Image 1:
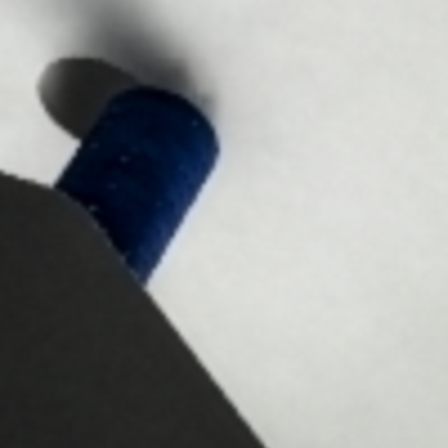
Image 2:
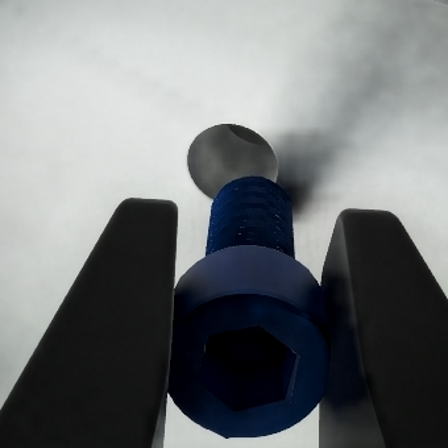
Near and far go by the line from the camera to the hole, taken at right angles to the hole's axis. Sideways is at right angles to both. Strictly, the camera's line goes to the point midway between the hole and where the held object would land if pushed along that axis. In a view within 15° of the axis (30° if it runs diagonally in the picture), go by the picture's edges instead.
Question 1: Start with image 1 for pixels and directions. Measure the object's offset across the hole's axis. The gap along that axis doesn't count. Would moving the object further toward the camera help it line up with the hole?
No
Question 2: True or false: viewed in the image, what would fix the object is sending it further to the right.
False
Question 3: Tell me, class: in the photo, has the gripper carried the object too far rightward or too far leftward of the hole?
It has carried it too far rightward.
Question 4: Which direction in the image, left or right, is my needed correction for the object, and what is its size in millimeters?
Left, 4.4 mm
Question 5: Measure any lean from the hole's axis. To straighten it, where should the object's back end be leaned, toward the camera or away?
It should be leaned away from the camera.
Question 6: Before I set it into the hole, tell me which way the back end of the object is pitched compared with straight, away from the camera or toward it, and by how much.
Toward the camera by 12°
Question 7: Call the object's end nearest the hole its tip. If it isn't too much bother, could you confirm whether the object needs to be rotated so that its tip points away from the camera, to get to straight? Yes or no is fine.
No
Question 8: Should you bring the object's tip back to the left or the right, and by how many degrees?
The left, 6°
